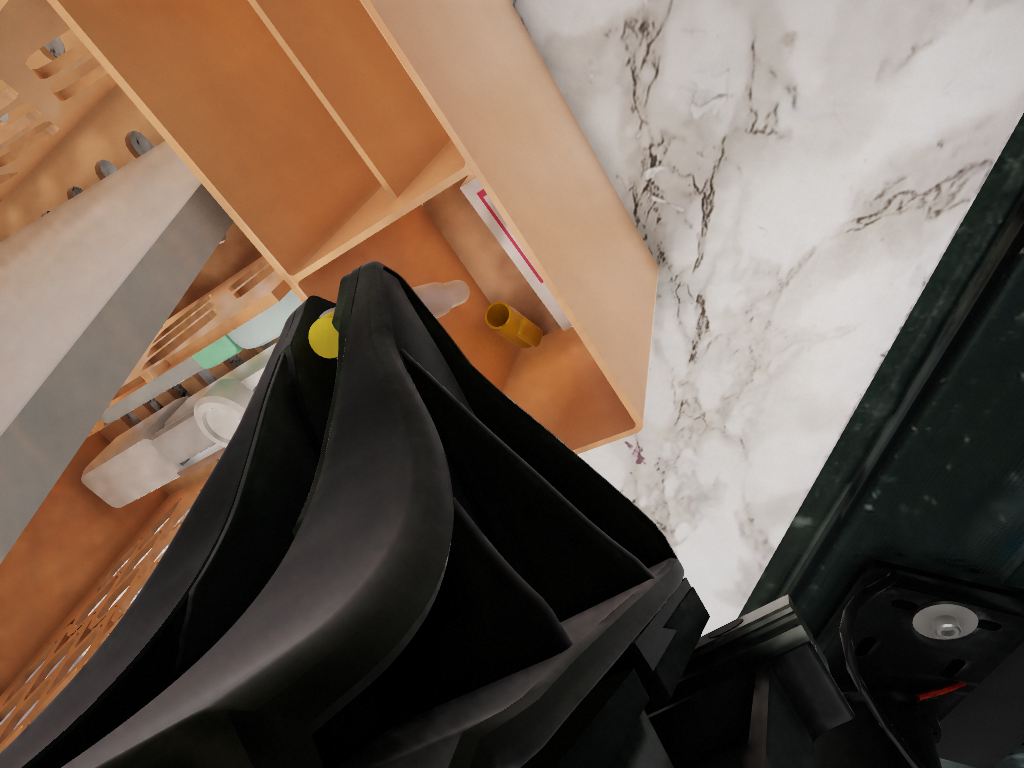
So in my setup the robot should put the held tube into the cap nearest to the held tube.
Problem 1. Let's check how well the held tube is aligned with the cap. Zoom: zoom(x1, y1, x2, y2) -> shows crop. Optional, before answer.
zoom(390, 200, 550, 360)
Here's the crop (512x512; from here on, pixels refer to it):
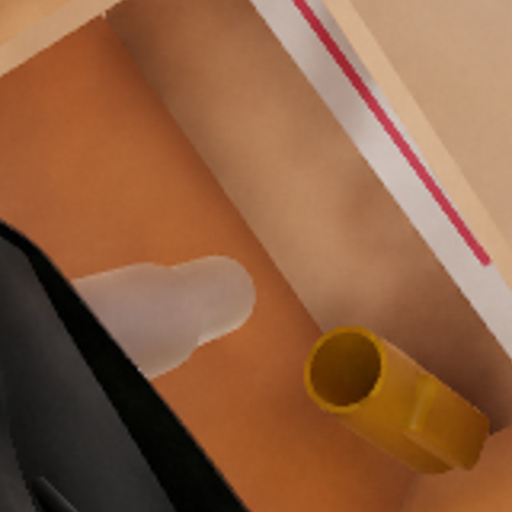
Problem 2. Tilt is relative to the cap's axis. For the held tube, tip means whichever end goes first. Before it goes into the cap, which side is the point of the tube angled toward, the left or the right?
It's angled toward the left.
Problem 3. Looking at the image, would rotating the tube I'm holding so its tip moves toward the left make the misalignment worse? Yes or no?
Yes
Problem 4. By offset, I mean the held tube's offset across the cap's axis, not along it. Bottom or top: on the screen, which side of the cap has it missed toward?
top
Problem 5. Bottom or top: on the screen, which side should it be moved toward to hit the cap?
bottom
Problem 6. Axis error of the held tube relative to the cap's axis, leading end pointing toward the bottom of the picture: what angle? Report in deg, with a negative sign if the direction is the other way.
-23
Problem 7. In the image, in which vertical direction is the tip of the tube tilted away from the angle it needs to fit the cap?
Up
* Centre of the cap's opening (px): (345, 369)
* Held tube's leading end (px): (217, 294)
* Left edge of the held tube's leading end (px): (179, 299)
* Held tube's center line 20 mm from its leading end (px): (166, 312)
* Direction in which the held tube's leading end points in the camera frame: [0.15, -0.21, 0.97]
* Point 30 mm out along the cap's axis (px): (224, 284)
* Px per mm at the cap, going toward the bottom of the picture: 8.9
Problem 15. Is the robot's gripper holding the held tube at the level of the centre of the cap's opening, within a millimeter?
No
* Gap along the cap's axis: 0.0251 m
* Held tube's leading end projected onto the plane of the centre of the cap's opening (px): (318, 364)
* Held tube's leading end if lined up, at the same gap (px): (246, 299)
